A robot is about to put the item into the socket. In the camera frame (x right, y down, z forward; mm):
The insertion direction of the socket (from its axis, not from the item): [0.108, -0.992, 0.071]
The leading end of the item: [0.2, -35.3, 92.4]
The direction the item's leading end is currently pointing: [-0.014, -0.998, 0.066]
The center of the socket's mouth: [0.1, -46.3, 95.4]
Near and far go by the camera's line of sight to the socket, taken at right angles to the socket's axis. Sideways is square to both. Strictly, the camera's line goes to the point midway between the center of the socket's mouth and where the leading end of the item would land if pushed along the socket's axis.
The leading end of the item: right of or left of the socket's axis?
Right

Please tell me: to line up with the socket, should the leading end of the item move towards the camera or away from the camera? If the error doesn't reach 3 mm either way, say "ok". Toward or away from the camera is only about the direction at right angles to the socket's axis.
ok

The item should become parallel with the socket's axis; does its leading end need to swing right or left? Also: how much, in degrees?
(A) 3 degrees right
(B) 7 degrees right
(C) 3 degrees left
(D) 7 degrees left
B
